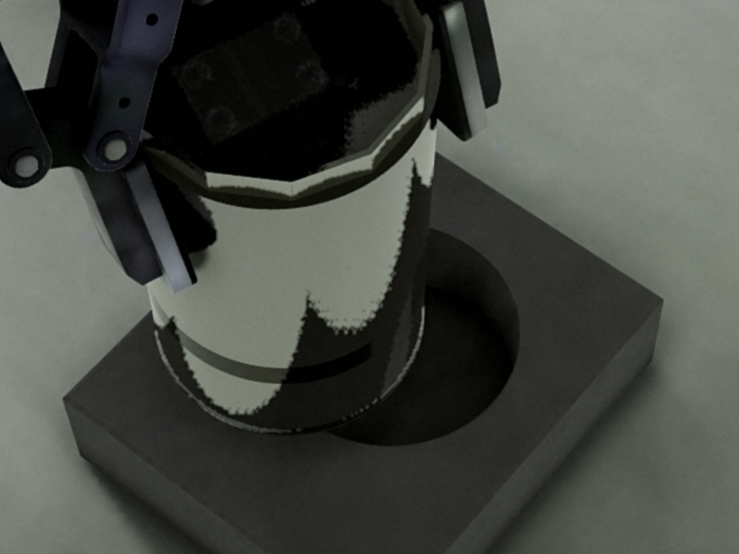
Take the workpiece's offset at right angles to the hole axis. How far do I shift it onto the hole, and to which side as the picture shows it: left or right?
27.9 mm to the right

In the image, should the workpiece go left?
No

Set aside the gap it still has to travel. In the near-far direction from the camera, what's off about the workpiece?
It's too near the camera.

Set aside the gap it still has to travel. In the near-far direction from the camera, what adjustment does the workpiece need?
Move it farther from the camera.

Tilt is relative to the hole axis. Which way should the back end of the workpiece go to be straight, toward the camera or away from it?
Away from the camera, by 5.1°.

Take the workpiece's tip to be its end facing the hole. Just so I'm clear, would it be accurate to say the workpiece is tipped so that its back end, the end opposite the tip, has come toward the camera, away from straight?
Yes
